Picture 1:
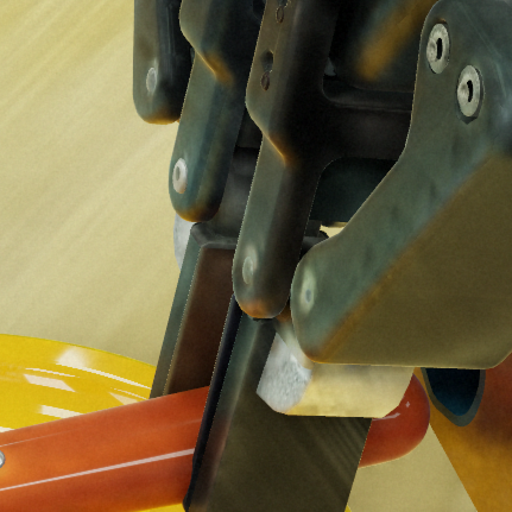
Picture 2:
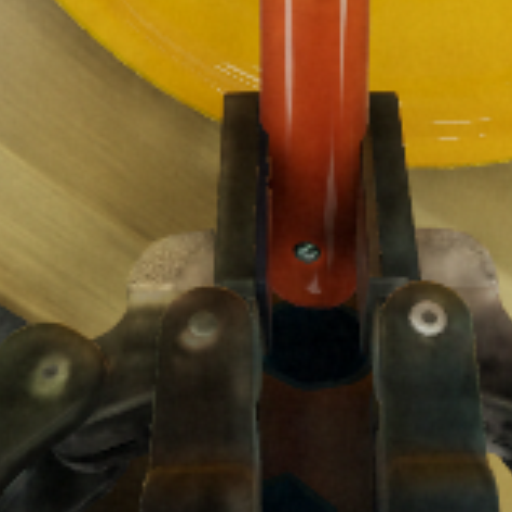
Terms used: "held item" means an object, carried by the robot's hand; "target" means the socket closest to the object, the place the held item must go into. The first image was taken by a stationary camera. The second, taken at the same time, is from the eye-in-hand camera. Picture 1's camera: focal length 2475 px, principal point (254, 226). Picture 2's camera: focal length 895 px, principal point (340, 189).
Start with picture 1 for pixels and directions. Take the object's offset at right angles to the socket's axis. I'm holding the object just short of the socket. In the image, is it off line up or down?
down
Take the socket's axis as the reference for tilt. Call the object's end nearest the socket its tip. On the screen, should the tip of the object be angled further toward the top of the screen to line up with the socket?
No
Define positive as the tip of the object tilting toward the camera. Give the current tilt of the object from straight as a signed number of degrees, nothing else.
6
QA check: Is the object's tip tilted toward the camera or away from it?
The tip is tilted 6° toward the camera.
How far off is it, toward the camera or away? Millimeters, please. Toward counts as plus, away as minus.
-4.2 mm
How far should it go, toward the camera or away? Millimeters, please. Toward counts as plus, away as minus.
+4.2 mm
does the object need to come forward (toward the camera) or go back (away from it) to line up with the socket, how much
forward, 4.2 mm
